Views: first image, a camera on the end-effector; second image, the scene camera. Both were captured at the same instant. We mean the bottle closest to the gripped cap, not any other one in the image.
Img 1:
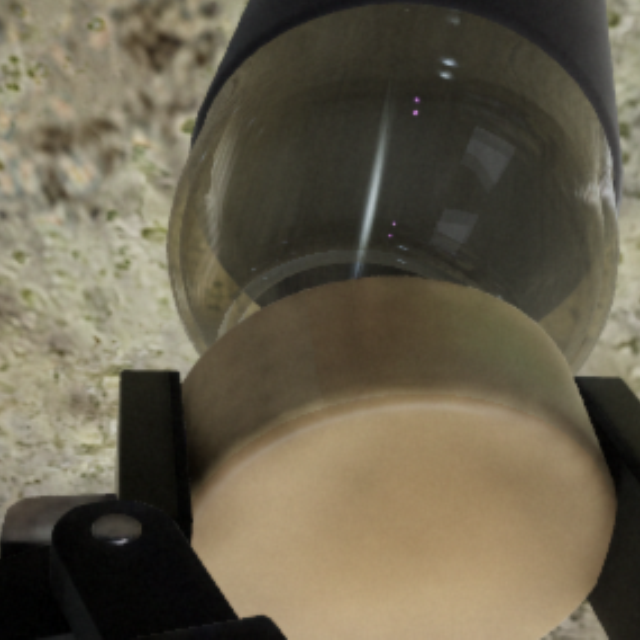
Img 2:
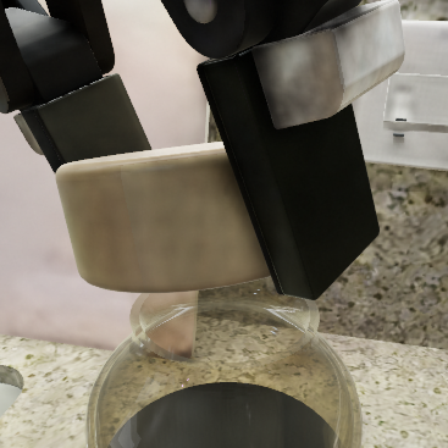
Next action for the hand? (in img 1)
Swing the gripped cap's back end 14 degrees to the left and 3 degrees toward the viewer, pivoting on its leading end. Move the gripped cap 1.6 mm to the left and 3.3 mm away from the viewer. Then slide it straight on.
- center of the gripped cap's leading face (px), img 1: (368, 427)
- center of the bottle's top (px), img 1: (363, 379)
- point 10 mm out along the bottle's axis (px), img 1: (355, 426)
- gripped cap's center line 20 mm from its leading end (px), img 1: (392, 552)
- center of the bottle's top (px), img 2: (226, 308)
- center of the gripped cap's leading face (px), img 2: (208, 254)
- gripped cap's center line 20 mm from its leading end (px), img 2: (193, 153)
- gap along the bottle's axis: 13.8 mm
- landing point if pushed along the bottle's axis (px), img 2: (210, 311)
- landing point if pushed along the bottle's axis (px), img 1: (378, 361)
